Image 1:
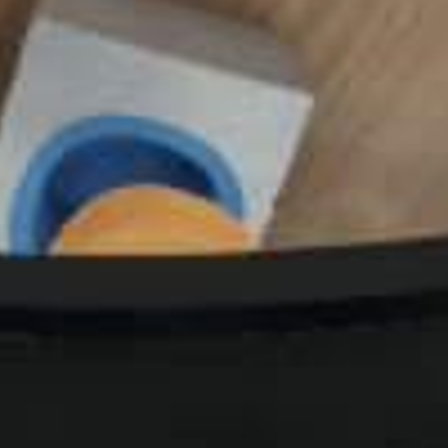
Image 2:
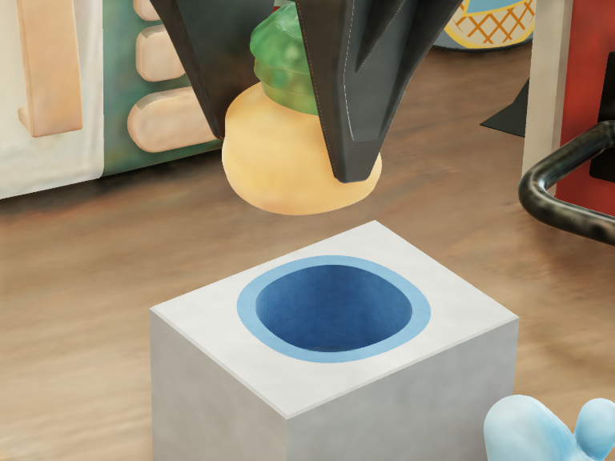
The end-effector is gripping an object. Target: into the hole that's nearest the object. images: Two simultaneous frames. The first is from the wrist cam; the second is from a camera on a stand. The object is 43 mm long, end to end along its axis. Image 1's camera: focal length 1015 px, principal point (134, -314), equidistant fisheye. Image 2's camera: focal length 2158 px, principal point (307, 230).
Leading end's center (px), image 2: (299, 179)
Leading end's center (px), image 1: (153, 279)
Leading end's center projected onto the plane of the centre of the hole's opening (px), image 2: (297, 313)
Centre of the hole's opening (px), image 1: (125, 223)
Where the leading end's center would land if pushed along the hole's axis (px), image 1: (153, 190)
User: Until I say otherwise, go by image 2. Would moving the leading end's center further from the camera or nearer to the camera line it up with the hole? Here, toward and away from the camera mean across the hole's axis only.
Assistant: Further
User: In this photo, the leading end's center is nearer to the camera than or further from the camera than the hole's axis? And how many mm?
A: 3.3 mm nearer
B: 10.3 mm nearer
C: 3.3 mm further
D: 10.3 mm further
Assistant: A
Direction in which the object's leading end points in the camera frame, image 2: [-0.04, 0.86, 0.51]
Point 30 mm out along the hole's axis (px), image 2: (336, 207)
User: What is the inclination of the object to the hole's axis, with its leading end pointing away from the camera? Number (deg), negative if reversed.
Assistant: -1
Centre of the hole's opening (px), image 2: (333, 307)
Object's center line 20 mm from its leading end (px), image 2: (303, 106)
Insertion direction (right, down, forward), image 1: [0.02, 0.09, 1.00]
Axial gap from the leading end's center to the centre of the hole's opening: 39.8 mm
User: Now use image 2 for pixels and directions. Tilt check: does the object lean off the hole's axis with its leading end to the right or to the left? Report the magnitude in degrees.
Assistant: 1 deg left
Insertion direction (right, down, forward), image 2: [-0.02, 0.85, 0.52]
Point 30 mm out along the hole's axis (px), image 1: (121, 291)
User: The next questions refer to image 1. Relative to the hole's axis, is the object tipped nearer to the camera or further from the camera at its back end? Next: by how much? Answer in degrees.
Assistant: 1 deg further
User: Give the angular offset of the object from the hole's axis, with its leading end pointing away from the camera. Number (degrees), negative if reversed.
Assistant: -1
